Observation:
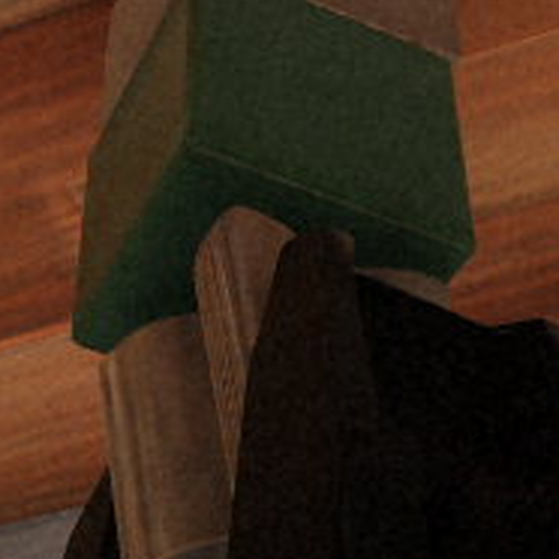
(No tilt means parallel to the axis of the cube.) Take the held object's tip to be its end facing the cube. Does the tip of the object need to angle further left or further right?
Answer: Further right
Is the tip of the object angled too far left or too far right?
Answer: Too far left
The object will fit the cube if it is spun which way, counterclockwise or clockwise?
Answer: counterclockwise
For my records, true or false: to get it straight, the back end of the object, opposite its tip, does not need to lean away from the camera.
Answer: True
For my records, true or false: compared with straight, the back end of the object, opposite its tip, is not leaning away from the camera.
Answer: False
